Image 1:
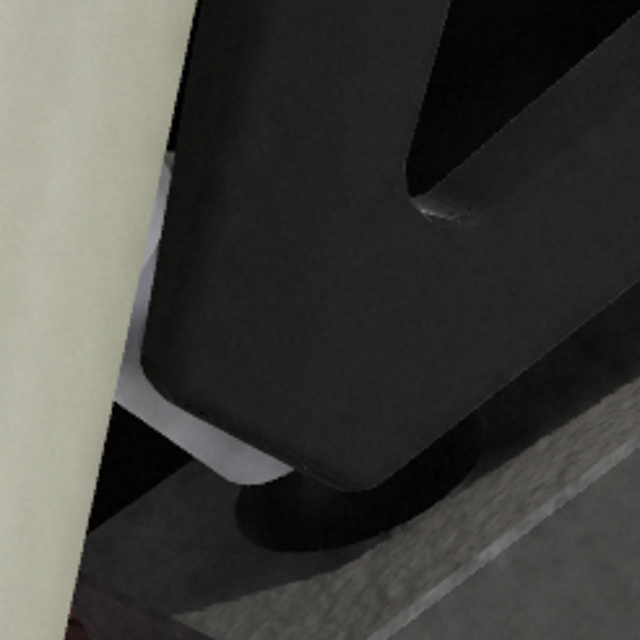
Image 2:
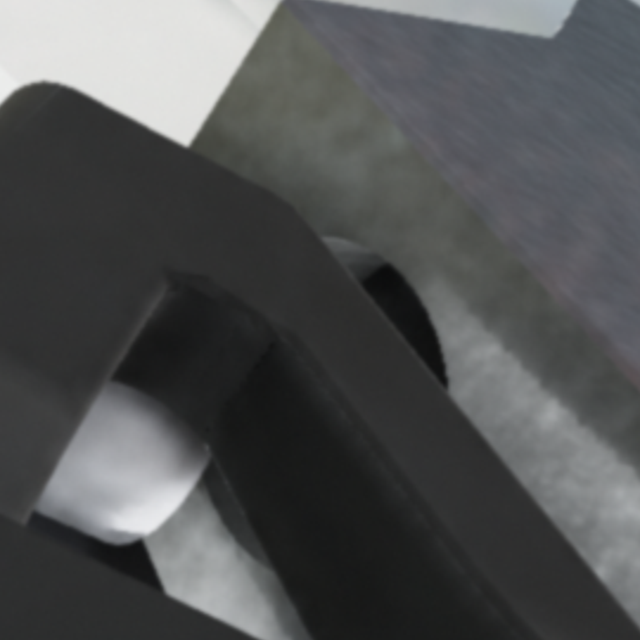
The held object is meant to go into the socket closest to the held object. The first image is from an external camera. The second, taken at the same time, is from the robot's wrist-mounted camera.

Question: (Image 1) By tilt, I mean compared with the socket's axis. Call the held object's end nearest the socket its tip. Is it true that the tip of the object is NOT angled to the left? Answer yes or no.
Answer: yes

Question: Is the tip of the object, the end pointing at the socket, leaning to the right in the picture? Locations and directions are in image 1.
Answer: Yes

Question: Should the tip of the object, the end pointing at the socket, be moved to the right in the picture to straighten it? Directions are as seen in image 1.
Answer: No

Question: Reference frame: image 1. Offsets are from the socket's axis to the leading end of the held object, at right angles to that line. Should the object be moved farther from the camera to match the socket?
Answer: Yes

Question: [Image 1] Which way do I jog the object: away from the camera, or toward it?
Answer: away

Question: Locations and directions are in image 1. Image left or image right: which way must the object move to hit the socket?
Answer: Image right

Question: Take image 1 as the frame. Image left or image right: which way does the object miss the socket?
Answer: Image left

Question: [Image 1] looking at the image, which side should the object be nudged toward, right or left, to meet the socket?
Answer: right

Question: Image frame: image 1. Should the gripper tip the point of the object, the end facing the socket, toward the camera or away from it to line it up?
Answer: Toward the camera

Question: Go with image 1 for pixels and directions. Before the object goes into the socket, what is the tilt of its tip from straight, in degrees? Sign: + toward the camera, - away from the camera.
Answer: -9°
